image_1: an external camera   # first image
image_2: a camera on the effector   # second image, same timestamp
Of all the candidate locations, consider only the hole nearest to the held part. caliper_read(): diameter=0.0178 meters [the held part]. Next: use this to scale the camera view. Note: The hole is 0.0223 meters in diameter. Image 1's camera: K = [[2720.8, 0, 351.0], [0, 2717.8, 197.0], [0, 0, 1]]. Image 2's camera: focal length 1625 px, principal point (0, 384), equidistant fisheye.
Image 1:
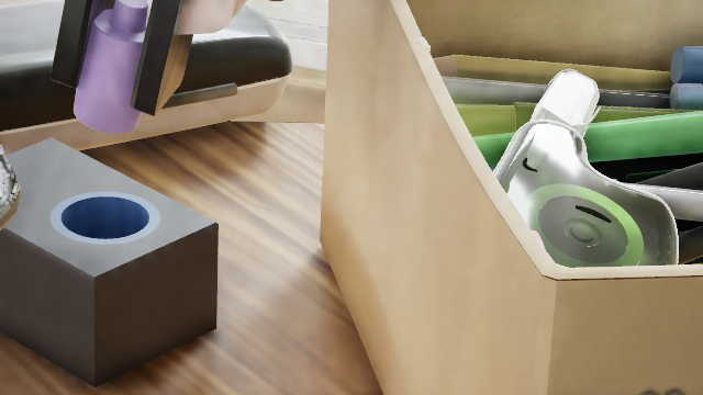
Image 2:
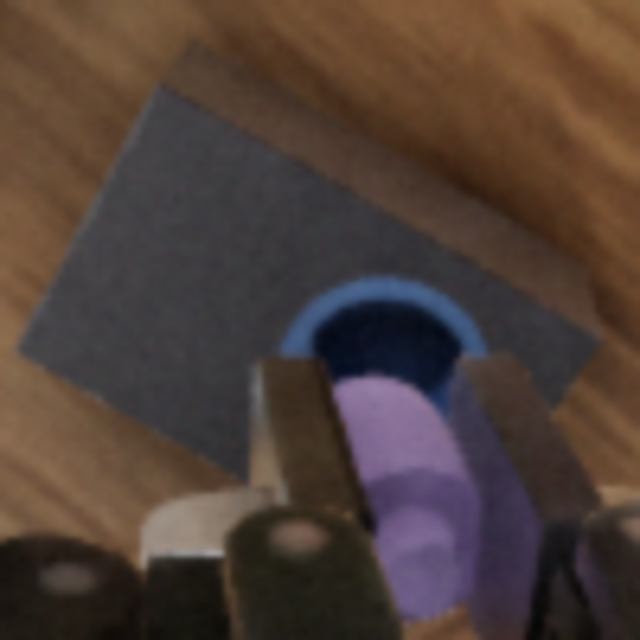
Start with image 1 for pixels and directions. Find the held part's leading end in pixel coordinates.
(106, 116)
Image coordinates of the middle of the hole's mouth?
(105, 217)
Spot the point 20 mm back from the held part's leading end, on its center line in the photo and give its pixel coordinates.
(121, 47)
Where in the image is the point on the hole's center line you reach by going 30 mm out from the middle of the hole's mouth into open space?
(104, 111)
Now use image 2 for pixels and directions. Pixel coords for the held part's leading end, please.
(368, 444)
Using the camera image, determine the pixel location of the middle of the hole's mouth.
(383, 381)
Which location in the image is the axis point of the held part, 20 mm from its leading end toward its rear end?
(398, 522)
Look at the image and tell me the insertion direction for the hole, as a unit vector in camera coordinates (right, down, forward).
[0.25, -0.37, 0.89]
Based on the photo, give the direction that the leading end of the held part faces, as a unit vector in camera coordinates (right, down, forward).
[0.06, -0.36, 0.93]
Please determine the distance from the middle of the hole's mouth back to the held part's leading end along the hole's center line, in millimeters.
26.8
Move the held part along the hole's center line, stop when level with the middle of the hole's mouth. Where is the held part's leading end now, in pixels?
(378, 357)
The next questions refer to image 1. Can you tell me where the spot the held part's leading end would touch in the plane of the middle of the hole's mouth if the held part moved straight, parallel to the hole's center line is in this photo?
(106, 211)
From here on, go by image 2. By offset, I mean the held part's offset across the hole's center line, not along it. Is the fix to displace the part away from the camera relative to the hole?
Yes
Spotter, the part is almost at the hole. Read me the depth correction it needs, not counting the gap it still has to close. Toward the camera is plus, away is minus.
-3.1 mm
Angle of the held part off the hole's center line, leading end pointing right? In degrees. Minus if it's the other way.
-12
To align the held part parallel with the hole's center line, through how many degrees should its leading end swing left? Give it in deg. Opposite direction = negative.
-12
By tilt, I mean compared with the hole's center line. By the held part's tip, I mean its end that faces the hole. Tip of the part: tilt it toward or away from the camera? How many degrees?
Toward, 2°
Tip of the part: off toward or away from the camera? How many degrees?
Away, 2°
